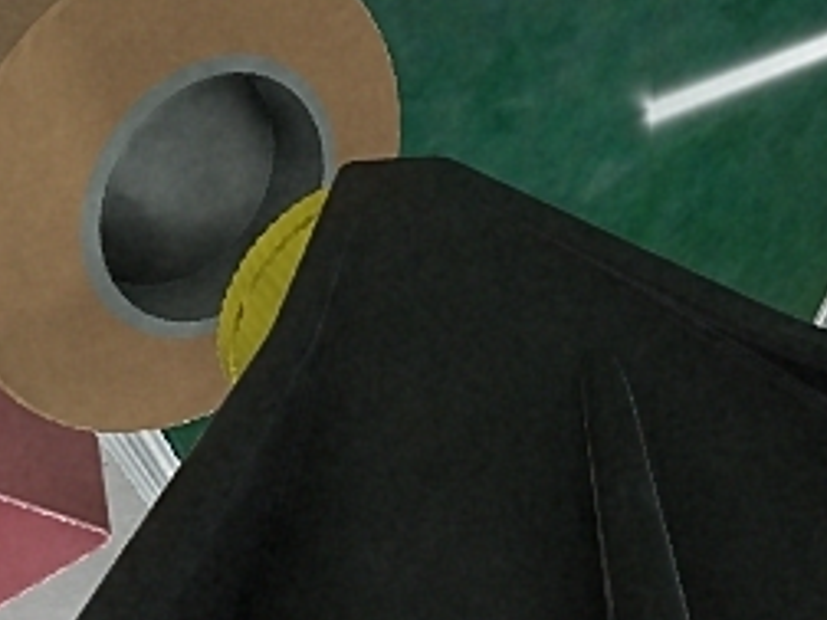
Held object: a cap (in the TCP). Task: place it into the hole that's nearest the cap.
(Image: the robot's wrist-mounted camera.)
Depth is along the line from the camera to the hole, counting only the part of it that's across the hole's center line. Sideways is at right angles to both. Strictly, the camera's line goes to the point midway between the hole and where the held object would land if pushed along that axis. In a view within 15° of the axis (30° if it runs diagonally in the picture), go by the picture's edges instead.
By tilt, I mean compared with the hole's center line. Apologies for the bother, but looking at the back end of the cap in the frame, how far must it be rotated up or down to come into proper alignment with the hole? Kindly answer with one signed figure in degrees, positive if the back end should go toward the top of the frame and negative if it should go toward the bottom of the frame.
+7°

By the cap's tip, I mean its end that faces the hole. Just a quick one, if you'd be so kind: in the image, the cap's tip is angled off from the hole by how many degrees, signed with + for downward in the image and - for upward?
-7°

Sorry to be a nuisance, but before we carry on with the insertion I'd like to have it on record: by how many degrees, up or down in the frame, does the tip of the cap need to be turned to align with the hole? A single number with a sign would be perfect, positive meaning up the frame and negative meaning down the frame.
-7°

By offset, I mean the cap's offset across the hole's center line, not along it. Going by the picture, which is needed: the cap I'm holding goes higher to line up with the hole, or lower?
higher

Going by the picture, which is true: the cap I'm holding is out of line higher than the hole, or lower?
lower

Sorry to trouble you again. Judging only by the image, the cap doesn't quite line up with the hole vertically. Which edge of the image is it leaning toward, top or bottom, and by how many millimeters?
Bottom, 2.7 mm

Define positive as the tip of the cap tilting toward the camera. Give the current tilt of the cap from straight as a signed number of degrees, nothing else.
-3

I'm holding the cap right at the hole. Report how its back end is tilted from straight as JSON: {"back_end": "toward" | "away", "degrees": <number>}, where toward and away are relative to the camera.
{"back_end": "toward", "degrees": 3}

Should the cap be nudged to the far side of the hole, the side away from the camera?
No

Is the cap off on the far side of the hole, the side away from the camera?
Yes
